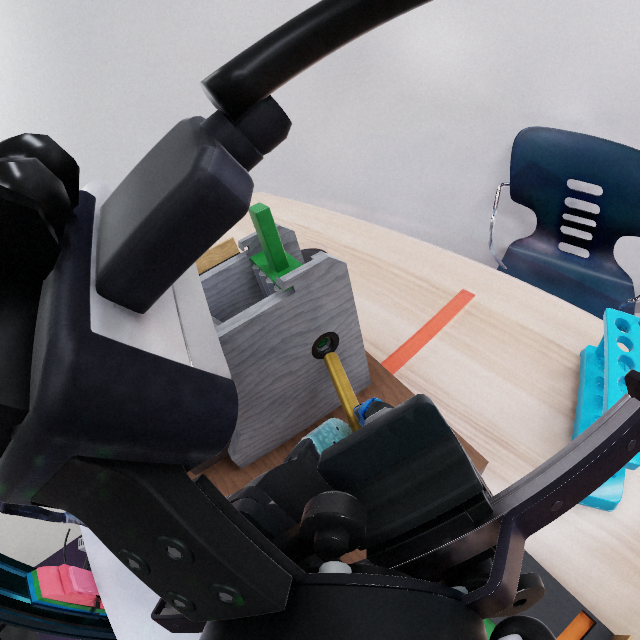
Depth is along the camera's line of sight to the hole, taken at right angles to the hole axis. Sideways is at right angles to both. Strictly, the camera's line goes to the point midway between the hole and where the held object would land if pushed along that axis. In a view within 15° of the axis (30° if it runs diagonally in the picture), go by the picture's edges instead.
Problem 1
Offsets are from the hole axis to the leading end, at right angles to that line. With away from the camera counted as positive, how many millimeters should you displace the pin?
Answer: -3.1 mm
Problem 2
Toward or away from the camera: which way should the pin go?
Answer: Toward the camera
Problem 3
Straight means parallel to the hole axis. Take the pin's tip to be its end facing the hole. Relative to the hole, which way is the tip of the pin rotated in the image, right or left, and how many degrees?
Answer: Right, 14.8 degrees
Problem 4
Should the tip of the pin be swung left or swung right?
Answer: It should be swung left.
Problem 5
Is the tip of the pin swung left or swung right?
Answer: It's swung right.
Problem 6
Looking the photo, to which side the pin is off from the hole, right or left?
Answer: Left
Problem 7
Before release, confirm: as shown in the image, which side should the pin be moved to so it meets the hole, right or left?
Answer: Right
